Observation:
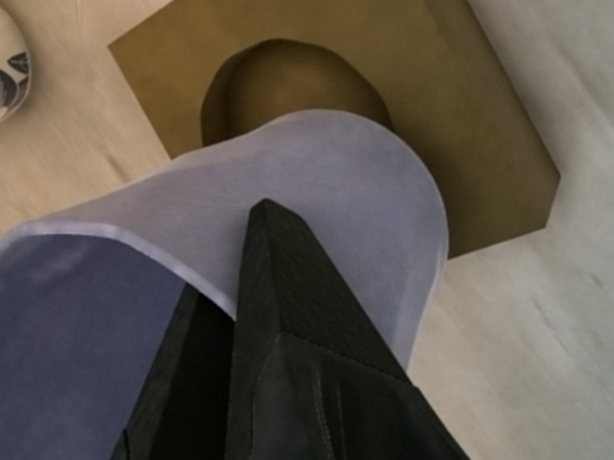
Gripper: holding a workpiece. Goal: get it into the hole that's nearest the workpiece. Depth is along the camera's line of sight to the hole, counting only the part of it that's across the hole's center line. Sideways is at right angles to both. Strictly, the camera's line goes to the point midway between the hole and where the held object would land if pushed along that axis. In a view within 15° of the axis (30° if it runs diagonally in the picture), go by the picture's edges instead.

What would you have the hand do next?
Shift the workpiece 25.6 mm toward the top of the picture and 4.9 mm away from the viewer. Then slide it straight in.
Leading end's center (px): [338, 216]
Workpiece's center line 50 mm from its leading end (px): [256, 299]
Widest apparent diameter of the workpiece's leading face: 227 px
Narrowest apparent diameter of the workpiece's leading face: 186 px
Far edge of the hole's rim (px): [231, 207]
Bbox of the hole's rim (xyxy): [201, 39, 400, 247]
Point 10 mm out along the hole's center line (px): [280, 158]
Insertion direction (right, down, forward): [0.41, -0.27, 0.87]
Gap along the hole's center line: 14.7 mm
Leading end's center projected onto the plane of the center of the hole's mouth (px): [356, 197]
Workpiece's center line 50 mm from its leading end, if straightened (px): [258, 303]
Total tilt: 1°
